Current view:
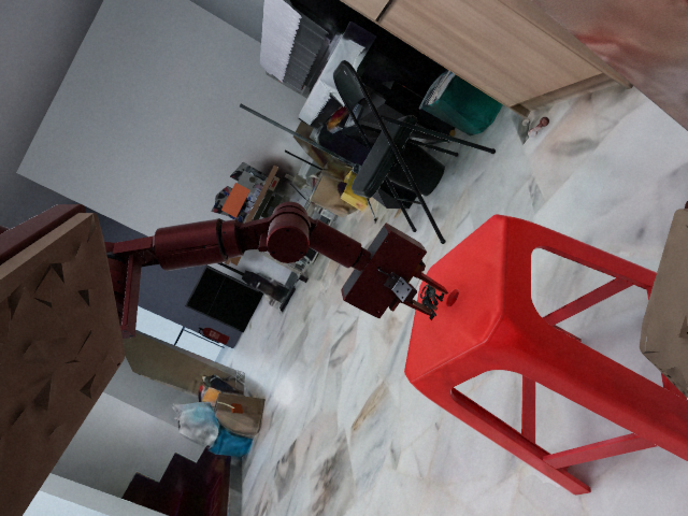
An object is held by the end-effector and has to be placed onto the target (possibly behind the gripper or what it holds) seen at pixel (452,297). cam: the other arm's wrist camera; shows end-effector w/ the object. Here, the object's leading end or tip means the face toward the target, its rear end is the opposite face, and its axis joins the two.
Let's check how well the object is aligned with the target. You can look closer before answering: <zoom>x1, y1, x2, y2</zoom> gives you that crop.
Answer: <zoom>280, 170, 580, 470</zoom>
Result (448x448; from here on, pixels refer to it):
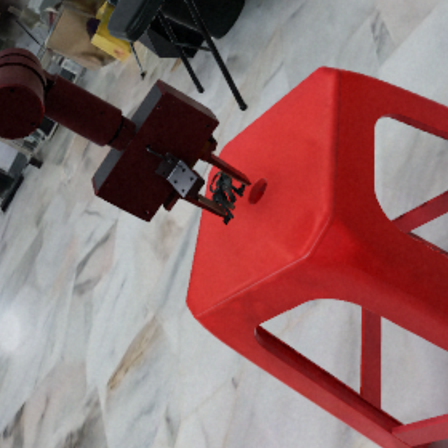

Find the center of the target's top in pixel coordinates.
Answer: x=257, y=191

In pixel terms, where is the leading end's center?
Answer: x=229, y=192

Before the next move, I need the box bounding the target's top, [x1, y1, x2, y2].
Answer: [180, 50, 337, 325]

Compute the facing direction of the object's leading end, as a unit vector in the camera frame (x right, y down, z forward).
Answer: [0.84, 0.47, 0.27]

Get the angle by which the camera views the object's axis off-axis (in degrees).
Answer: 63.3°

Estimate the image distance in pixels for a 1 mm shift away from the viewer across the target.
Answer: 0.4

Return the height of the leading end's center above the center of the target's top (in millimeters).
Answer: 38 mm

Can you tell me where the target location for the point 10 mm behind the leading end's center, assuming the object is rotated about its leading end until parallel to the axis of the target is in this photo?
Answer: x=222, y=188

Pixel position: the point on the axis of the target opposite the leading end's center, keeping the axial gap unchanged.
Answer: x=231, y=177

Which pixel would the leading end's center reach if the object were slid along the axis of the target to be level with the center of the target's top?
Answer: x=255, y=206

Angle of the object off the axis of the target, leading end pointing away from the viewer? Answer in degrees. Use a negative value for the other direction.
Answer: +3.1

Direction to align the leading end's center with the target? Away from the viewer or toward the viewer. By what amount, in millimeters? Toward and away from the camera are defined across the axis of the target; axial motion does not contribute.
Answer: Can't tell exactly from this view: probably between 13 mm away and 32 mm away. I'd look again from closer, or from another side.
